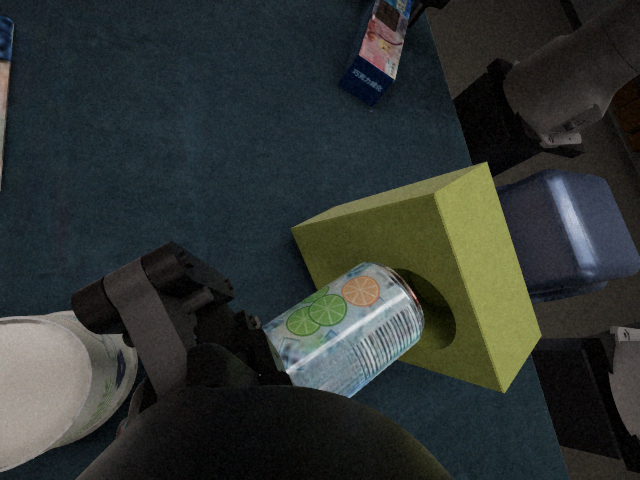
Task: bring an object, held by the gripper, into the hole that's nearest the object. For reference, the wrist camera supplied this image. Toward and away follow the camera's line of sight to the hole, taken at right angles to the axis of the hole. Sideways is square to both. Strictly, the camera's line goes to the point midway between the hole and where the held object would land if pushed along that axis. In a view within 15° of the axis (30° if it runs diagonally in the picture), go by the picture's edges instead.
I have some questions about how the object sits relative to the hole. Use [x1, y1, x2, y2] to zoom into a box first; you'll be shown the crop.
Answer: [250, 210, 490, 450]
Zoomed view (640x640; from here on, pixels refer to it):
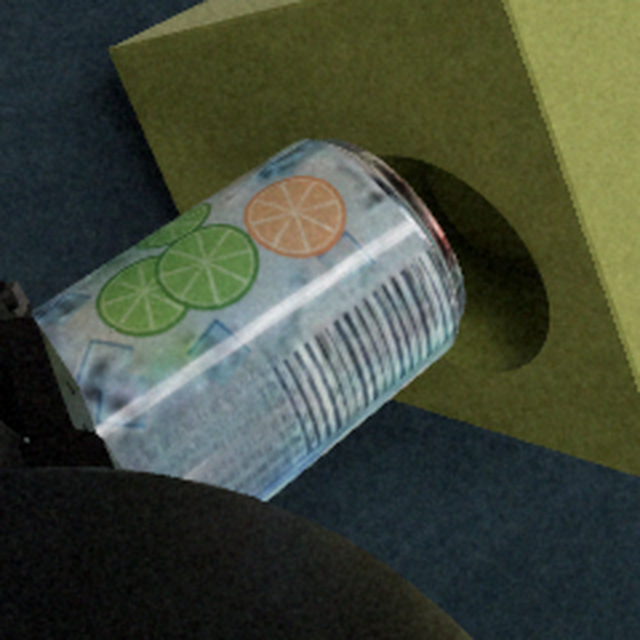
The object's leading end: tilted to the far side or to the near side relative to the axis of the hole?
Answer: near side
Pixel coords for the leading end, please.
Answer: (380, 232)
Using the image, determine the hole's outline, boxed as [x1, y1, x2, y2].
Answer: [336, 155, 549, 372]
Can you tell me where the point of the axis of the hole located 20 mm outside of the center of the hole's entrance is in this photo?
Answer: (378, 312)
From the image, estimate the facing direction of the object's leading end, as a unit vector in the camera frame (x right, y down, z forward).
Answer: [0.81, -0.47, 0.35]
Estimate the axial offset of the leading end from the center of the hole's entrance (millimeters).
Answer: 8.1
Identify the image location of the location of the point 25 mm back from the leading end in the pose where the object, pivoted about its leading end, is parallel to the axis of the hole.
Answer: (307, 292)
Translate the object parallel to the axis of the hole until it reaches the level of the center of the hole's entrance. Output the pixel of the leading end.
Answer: (402, 215)
